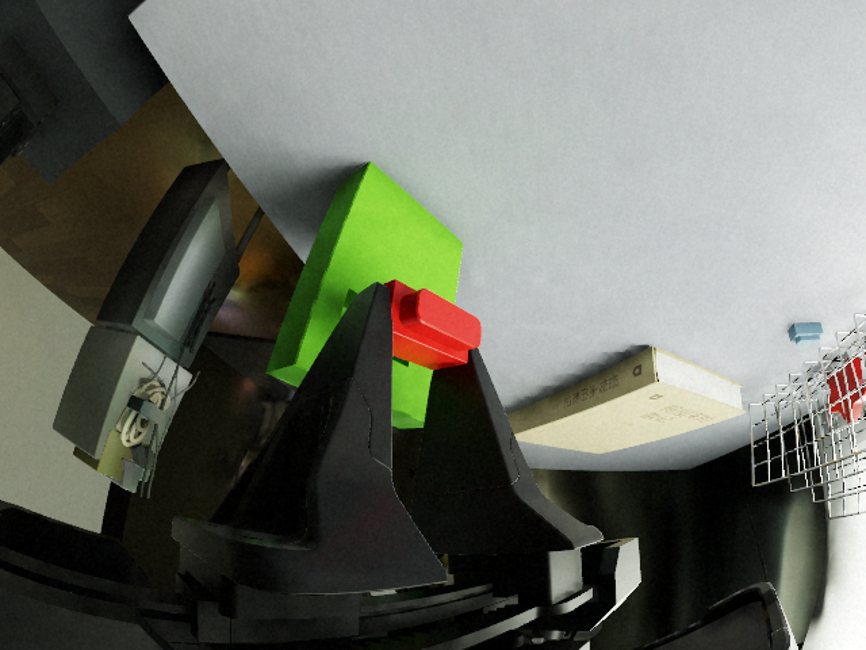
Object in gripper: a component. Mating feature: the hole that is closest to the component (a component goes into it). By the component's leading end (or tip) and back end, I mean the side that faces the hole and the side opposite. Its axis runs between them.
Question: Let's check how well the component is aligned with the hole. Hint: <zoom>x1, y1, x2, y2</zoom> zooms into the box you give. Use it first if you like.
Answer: <zoom>210, 220, 500, 510</zoom>
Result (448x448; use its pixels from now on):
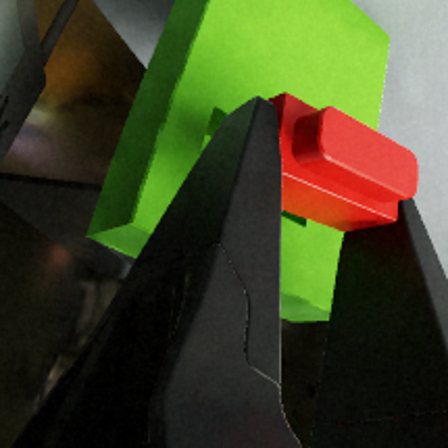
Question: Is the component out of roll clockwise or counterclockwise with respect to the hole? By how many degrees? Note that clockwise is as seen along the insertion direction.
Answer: counterclockwise, 7°
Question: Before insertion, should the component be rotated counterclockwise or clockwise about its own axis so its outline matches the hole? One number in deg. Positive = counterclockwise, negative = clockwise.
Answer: -7
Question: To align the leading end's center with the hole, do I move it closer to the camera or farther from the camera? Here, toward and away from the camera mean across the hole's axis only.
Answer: farther
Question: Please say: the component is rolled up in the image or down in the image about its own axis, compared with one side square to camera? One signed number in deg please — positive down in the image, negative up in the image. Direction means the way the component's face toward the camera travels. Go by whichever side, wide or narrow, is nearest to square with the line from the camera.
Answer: -30
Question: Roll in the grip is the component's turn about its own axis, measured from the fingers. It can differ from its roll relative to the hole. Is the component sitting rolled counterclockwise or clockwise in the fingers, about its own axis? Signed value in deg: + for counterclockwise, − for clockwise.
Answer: 3
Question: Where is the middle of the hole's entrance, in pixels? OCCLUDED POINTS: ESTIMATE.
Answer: (261, 169)
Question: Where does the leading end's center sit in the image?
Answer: (290, 177)
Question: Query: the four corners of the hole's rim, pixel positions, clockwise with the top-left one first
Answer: (214, 105), (316, 170), (305, 228), (195, 168)
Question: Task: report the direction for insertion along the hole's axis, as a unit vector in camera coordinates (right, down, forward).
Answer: [-0.74, 0.21, 0.64]
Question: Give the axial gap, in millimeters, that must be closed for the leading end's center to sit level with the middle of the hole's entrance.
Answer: 19.2 mm
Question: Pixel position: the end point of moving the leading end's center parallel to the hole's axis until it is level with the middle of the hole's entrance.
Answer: (232, 193)
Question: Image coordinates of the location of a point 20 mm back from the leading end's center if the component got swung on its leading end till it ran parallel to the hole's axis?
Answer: (366, 155)
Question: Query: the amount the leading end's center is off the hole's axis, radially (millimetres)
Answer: 11.1 mm
